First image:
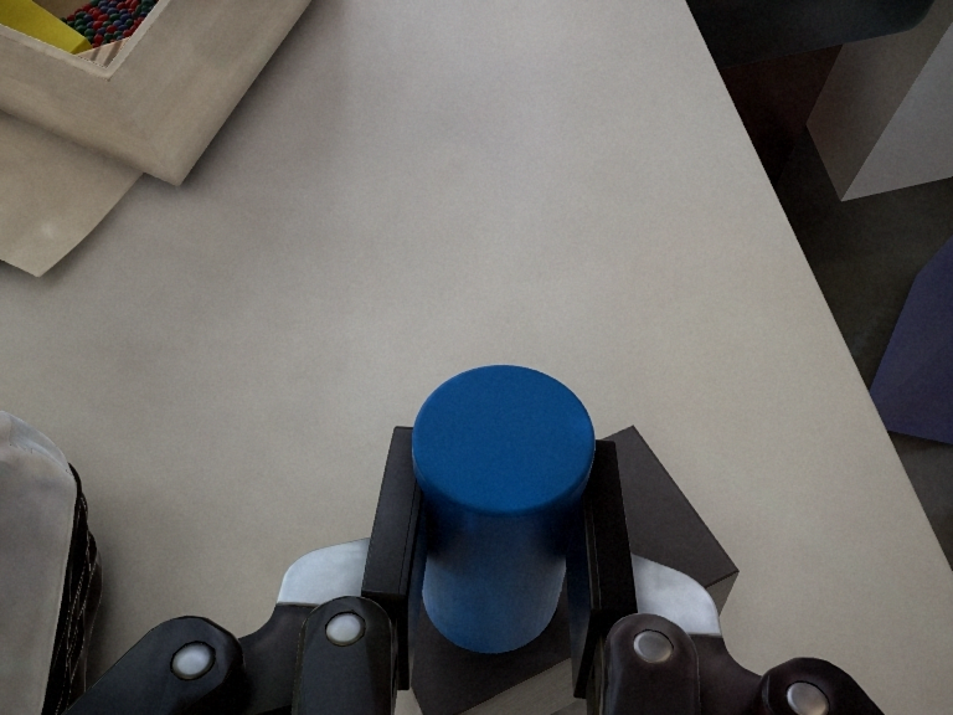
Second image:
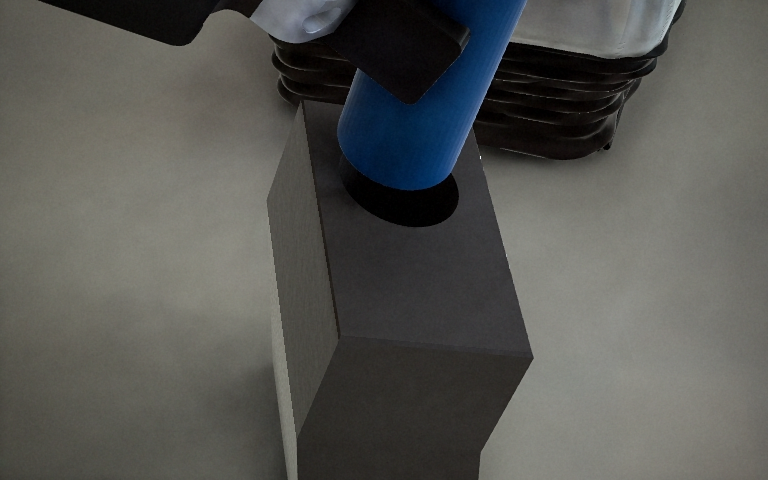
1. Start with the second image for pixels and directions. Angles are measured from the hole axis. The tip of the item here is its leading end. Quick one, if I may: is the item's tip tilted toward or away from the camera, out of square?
Away

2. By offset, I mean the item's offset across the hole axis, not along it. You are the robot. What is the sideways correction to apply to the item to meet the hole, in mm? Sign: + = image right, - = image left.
+3.9 mm

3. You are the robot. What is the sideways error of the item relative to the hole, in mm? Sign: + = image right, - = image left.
-3.9 mm

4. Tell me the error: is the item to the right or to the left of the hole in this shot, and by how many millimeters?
To the left, 3.9 millimeters
